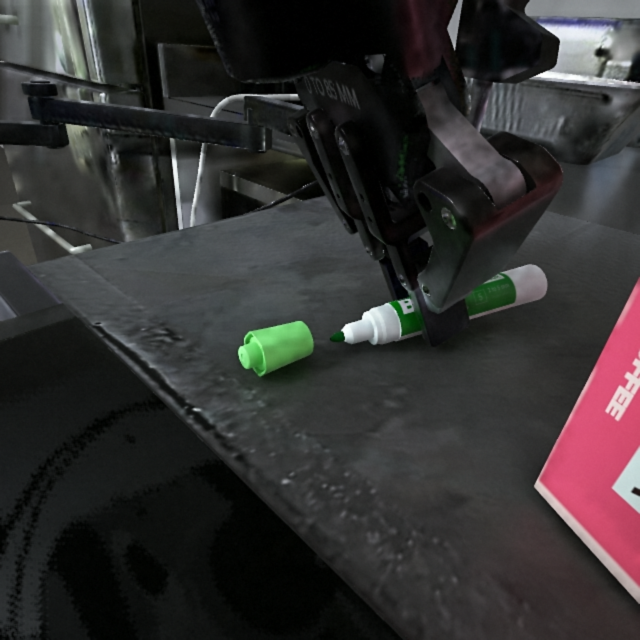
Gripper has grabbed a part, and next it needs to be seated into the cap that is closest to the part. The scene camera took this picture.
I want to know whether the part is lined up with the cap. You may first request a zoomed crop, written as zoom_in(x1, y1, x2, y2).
zoom_in(220, 290, 360, 430)
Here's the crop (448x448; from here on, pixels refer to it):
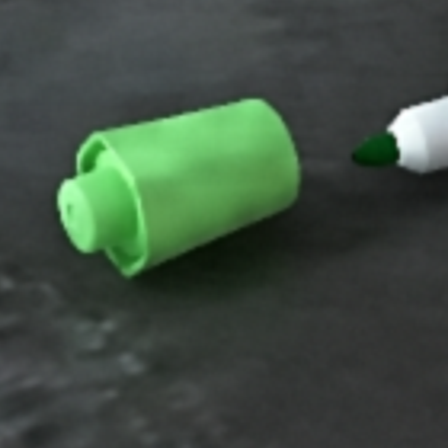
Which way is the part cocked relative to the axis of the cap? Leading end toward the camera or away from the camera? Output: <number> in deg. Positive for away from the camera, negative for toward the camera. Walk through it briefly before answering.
Leading end at (353, 158)
10 mm back along its center line: (419, 139)
If it were straight, that would be at (411, 138)
The difference has a component of 9.8 px toward the camera
At about 4.02 px/mm, that's 9.8 / 4.02 = 2.4 mm
Its rear end leans asin(2.4 / 10) = 14° that way, so its leading end points away from the camera
=> +14
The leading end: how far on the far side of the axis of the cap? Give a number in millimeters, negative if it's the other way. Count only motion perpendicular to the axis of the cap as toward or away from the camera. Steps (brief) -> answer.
Leading end at (353, 158), cap at (267, 153)
Gap along the axis ≈ 12.3 mm
Pushed straight in, it lands at (278, 184)
Its miss has a component of 0.9 px toward the camera
Scale that way ≈ 3.57 px/mm
Offset = 0.9 / 3.57 = 0.3 mm
=> -0.3
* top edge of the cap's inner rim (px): (250, 104)
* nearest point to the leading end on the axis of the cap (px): (342, 128)
